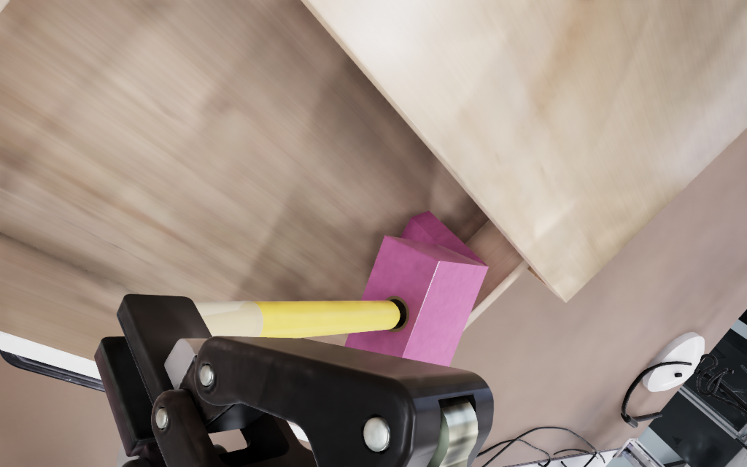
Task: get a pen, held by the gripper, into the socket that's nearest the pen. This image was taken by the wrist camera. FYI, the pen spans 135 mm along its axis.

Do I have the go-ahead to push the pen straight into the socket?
Yes. It's lined up and straight, so guide it straight in.
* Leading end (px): [390, 314]
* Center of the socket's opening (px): [394, 314]
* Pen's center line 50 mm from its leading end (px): [328, 318]
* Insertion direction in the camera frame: [0.59, 0.10, 0.80]
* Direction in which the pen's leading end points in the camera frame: [0.58, 0.09, 0.81]
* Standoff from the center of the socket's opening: 3.9 mm
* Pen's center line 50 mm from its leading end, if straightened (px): [327, 317]
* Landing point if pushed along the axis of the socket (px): [394, 314]
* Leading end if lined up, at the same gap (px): [389, 314]
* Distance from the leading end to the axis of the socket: 0.5 mm
